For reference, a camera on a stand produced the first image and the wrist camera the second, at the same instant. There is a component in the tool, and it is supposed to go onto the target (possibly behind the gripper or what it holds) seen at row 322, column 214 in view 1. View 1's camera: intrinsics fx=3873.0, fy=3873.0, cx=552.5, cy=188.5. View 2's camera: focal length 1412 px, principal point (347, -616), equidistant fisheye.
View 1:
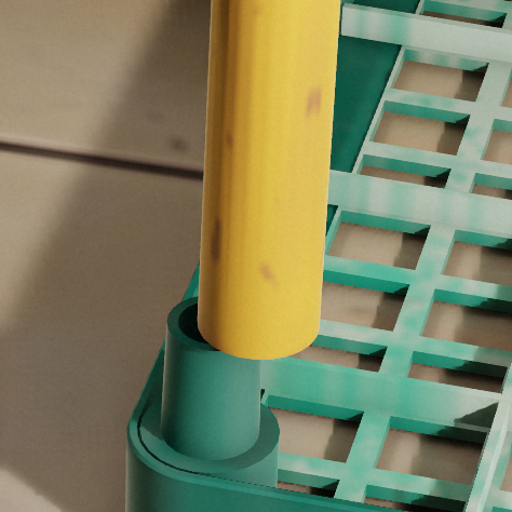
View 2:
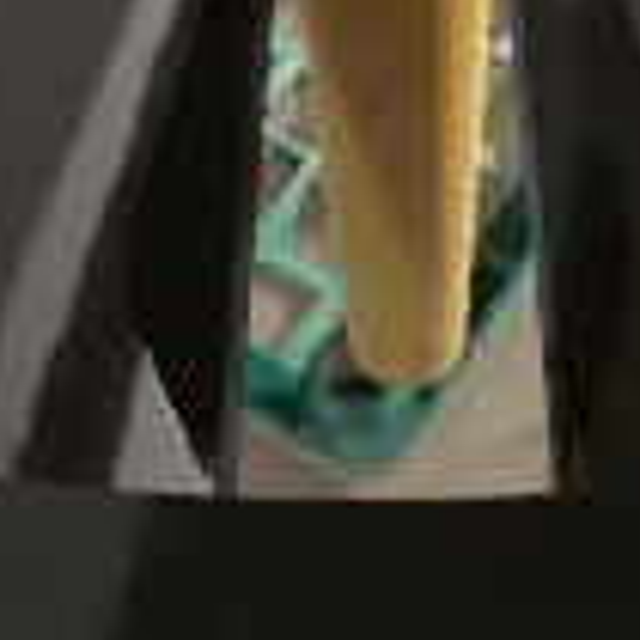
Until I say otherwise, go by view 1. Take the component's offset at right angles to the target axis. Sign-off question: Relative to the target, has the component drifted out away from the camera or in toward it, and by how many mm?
In toward the camera, 7 mm

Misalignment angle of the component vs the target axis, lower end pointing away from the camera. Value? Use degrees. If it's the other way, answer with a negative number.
-1

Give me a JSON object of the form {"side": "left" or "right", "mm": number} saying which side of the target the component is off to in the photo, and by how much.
{"side": "right", "mm": 7}
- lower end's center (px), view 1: (258, 324)
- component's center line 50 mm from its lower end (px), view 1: (272, 57)
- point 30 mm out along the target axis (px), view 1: (221, 169)
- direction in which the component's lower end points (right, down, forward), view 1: [-0.09, 0.84, 0.54]
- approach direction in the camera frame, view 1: [-0.08, 0.83, 0.56]
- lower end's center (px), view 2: (406, 337)
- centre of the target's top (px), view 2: (353, 367)
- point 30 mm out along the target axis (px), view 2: (348, 320)
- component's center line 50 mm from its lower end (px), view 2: (403, 243)
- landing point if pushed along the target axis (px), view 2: (406, 345)
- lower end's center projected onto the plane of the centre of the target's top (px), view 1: (257, 350)

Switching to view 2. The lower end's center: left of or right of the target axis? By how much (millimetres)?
right, 9 mm
